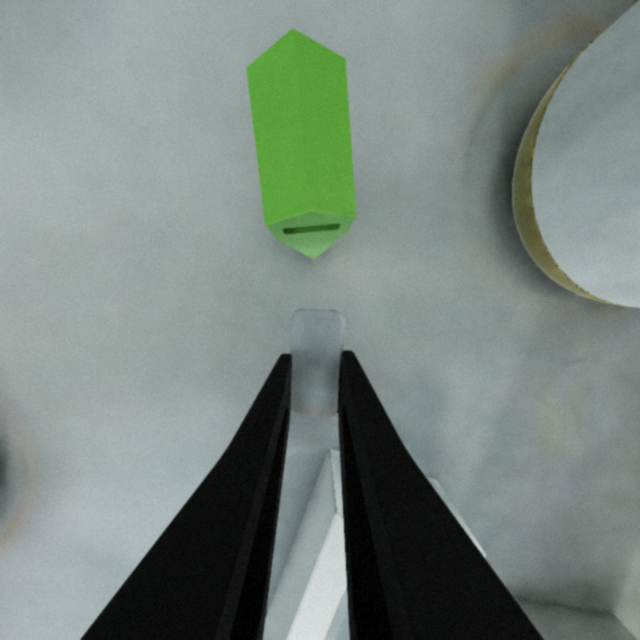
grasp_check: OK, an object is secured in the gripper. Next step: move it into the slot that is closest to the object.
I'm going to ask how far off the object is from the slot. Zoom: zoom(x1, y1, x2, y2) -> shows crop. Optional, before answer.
zoom(150, 210, 460, 520)
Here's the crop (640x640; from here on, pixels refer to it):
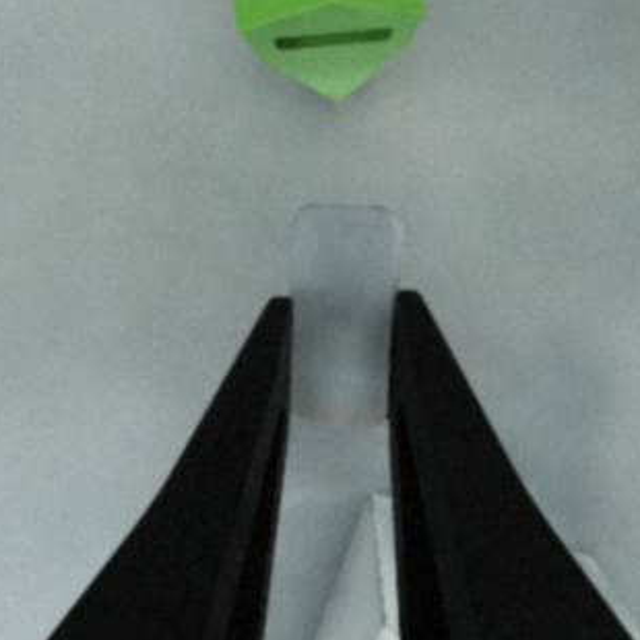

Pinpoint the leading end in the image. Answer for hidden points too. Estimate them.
(348, 204)

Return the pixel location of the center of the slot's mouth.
(333, 39)

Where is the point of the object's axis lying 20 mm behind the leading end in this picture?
(343, 325)

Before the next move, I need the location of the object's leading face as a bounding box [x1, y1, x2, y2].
[299, 202, 397, 207]

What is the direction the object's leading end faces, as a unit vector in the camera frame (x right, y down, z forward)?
[0.04, -1.00, -0.07]

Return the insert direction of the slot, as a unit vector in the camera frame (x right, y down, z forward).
[-0.09, -0.99, -0.12]

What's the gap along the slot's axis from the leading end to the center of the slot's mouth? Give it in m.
0.026 m

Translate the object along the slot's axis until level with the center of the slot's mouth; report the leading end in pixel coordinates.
(332, 39)

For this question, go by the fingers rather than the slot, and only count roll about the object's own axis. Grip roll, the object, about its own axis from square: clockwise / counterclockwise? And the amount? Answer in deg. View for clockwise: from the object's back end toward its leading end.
17.9 deg counterclockwise

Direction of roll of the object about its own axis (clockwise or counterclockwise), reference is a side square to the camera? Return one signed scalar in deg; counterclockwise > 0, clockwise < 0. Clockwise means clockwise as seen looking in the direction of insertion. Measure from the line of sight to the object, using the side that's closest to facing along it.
+16.9

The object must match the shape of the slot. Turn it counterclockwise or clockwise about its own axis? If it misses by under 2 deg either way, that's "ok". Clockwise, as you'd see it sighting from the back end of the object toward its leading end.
clockwise

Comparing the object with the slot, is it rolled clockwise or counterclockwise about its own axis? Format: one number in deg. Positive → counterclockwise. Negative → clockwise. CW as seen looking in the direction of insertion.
+17.5

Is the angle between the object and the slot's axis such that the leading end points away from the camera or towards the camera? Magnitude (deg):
2.8 deg away

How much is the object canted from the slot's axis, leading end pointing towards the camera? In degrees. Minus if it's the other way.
-2.8

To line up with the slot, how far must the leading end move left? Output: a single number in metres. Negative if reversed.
0.000

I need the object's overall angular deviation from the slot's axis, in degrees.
8.2
